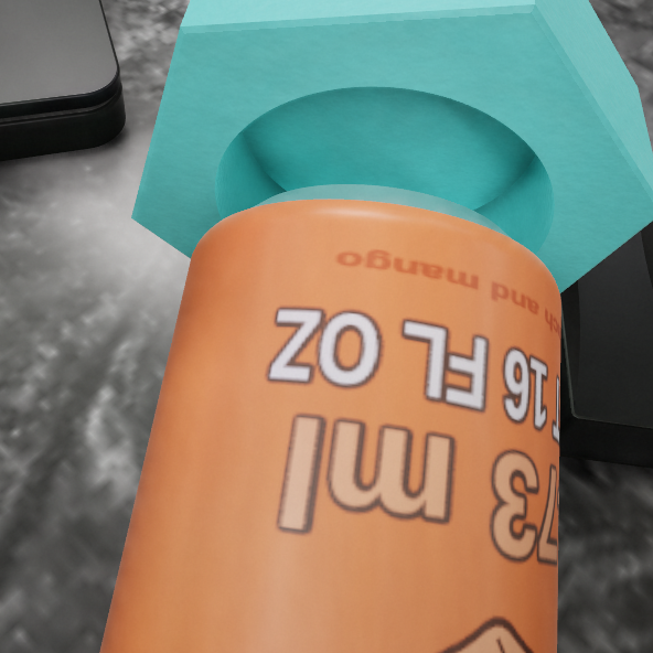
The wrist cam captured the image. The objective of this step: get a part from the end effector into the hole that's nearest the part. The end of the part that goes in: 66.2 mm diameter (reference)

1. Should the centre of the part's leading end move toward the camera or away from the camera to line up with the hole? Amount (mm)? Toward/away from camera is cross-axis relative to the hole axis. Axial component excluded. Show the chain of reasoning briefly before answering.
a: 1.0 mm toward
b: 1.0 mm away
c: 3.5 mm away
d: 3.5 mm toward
Leading end at (378, 246), hole at (380, 216)
Gap along the axis ≈ 10.0 mm
Pushed straight in, it lands at (381, 205)
Its miss has a component of 11.3 px toward the camera
Scale that way ≈ 3.22 px/mm
Offset = 11.3 / 3.22 = 3.5 mm
=> c
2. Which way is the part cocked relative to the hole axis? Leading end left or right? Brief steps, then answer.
Leading end at (378, 246)
50 mm back along its center line: (343, 530)
If it were straight, that would be at (354, 519)
The difference has a component of 10.3 px left
At about 6.52 px/mm, that's 10.3 / 6.52 = 1.6 mm
Its rear end leans asin(1.6 / 50) = 2° that way, so its leading end points right
=> right
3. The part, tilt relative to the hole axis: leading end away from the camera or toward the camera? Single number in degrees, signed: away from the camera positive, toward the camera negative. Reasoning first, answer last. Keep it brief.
If it were straight, the part would be seen about 53° from end-on
It's seen about 67° from end-on
Its rear end leans 67 - 53 = 14° away from the camera, so its leading end points toward the camera
=> -14
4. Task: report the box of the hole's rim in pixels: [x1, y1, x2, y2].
[214, 86, 553, 306]
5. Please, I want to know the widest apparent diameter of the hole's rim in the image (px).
340 px
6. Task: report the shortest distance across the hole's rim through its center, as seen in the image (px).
217 px
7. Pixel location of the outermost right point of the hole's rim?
(549, 231)
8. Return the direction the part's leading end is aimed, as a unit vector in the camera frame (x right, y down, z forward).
[0.13, -0.91, 0.39]
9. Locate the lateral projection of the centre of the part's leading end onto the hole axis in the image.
(377, 257)
